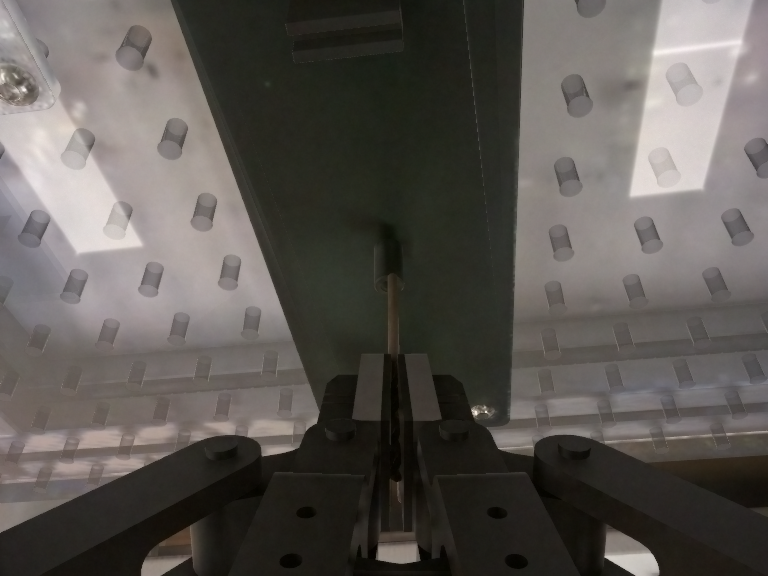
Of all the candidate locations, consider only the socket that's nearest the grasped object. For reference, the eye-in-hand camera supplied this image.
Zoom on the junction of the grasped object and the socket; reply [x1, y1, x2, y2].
[310, 210, 470, 370]
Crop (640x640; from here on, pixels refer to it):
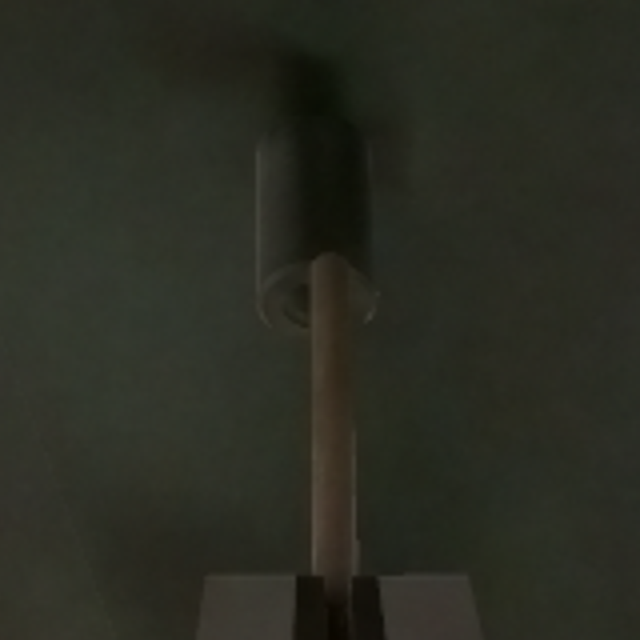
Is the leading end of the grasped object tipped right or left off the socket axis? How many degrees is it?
0°
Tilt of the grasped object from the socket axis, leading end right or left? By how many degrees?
0°
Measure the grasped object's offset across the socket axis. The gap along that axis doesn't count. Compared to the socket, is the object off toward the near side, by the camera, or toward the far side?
Toward the near side, 5.5 mm.
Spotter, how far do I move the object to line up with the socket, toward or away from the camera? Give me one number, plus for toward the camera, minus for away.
-5.5 mm
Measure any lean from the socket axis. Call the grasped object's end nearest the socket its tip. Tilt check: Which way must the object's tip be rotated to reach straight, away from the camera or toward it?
The tip must be rotated 7° toward the camera.
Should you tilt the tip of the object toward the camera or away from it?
toward
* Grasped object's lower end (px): (330, 265)
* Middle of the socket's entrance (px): (316, 305)
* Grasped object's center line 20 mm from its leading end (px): (333, 488)
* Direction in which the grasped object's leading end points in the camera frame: [0.00, -0.66, 0.75]
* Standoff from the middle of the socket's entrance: 1.5 mm
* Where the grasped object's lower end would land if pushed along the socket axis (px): (330, 248)
